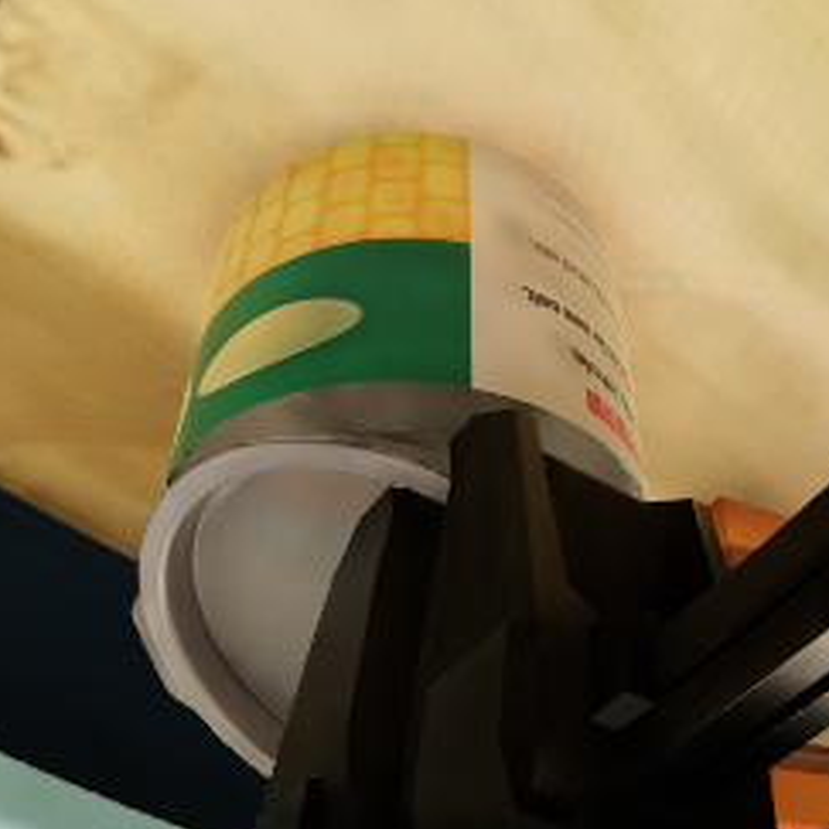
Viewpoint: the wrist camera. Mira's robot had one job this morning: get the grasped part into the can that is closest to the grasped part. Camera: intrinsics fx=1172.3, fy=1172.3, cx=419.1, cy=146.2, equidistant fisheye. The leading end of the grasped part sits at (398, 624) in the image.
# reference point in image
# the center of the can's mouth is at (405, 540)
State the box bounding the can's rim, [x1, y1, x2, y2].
[172, 377, 638, 659]
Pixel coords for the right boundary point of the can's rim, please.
(639, 545)
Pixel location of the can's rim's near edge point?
(413, 376)
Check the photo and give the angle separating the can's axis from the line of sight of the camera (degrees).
53
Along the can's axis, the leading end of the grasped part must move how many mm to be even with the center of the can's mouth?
13 mm
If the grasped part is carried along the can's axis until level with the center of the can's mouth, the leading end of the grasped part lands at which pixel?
(401, 545)
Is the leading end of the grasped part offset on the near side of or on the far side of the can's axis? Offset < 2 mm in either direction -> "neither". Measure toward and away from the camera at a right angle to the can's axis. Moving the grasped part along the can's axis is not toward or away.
neither
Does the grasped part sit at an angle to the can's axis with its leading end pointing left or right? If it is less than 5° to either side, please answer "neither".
right
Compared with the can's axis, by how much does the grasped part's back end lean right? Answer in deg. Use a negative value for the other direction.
-19
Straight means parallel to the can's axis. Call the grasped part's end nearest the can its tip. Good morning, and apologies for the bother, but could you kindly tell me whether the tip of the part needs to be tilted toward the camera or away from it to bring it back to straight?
Toward
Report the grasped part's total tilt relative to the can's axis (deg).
24
